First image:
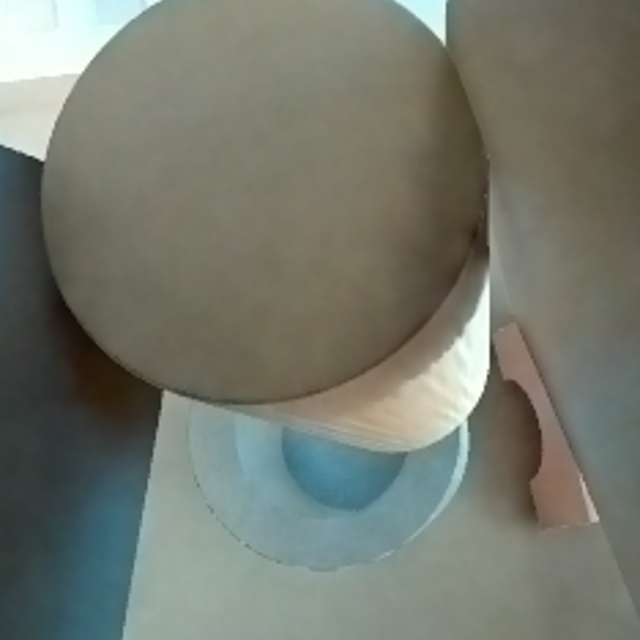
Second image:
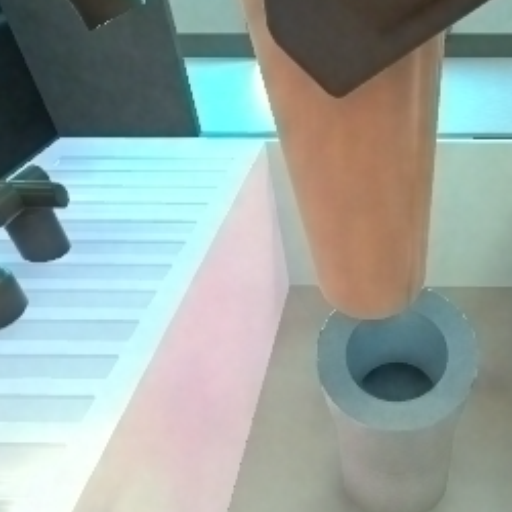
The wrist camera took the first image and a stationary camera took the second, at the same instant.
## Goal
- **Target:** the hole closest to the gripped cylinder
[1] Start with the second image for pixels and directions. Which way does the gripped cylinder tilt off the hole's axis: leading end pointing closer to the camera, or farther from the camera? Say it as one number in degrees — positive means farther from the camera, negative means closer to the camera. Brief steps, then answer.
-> If it were straight, the gripped cylinder would be seen about 35° from end-on
It's seen about 35° from end-on
Its back end leans 35 - 35 = 0°
Final answer: 0

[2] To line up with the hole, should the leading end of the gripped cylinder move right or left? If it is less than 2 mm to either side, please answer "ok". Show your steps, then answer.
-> Leading end at x=371, y=271, hole at x=396, y=353
Gap along the axis ≈ 17.4 mm
Pushed straight in, it lands at x=374, y=305
Its miss has a component of 20.6 px left
Scale that way ≈ 3.32 px/mm
Offset = 20.6 / 3.32 = 6.2 mm
Final answer: right

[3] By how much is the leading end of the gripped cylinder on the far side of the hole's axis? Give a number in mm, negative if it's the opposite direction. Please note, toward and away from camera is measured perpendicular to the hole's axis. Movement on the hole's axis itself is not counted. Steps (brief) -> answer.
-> Leading end at x=371, y=271, hole at x=396, y=353
Gap along the axis ≈ 17.4 mm
Pushed straight in, it lands at x=374, y=305
Its miss has a component of 48.8 px farther from the camera
Scale that way ≈ 2.97 px/mm
Offset = 48.8 / 2.97 = 16.4 mm
Final answer: 16.4
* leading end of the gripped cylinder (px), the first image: x=392, y=356
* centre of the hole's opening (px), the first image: x=321, y=430
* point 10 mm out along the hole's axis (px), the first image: x=311, y=428
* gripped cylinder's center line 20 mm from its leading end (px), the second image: x=366, y=220
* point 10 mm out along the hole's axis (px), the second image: x=396, y=337
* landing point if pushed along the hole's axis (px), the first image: x=402, y=368
